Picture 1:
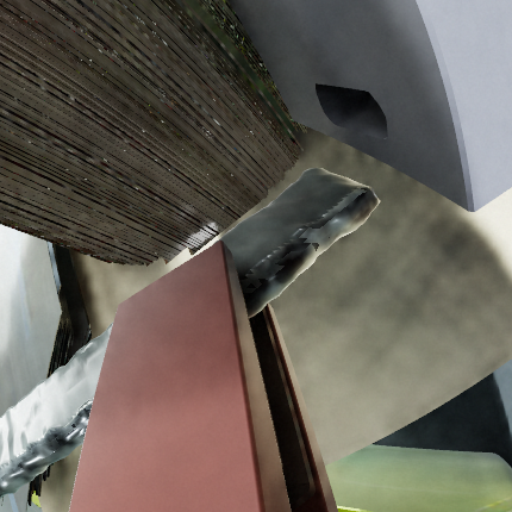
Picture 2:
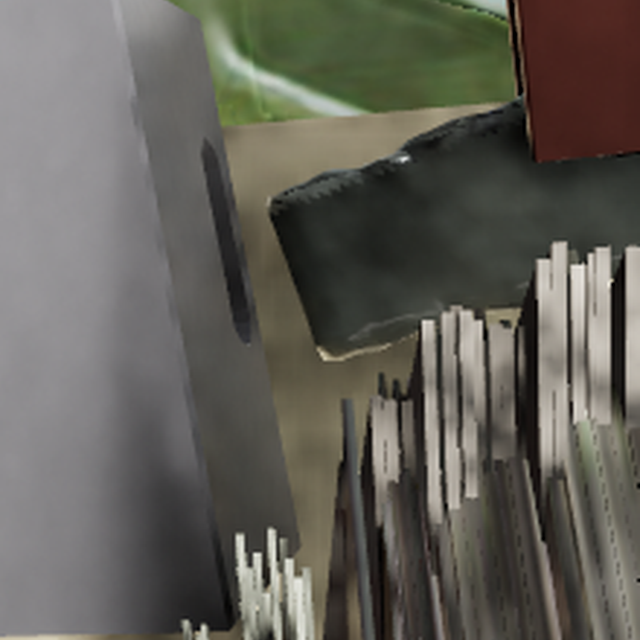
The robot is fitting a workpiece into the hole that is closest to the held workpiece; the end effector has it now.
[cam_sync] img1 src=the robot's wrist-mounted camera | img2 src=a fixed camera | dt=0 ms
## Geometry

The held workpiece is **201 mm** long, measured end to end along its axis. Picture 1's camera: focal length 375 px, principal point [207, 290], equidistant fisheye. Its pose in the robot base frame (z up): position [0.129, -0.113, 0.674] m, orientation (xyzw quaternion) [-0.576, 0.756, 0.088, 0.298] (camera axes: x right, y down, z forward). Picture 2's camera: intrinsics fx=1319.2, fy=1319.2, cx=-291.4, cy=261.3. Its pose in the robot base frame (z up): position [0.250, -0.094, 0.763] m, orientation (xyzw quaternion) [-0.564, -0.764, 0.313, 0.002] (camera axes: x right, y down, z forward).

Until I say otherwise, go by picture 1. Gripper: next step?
Tilt the workpiece's tail end 7° up in the image and 7° farther from the camera, pivoting on its leading end. Move the workpiece 12 mm up in the image and 12 mm closer to the camera. Then push it straight in.
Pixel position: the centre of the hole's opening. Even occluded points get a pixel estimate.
[348, 110]
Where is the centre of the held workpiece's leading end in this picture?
[348, 183]
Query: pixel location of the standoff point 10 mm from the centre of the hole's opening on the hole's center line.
[300, 135]
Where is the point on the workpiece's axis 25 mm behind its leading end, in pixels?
[252, 258]
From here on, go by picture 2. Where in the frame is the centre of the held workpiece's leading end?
[291, 280]
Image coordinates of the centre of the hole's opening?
[226, 240]
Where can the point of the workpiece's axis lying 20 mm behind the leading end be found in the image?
[468, 223]
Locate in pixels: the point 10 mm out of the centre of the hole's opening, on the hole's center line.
[320, 224]
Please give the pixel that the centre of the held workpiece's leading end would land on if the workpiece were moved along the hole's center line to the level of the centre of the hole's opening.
[263, 285]
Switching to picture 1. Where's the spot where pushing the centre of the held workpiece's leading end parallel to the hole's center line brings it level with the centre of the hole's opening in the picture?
[360, 176]
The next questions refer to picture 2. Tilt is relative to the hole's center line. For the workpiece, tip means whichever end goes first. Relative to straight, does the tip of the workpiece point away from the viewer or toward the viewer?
toward
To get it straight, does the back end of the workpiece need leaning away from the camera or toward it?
Toward the camera
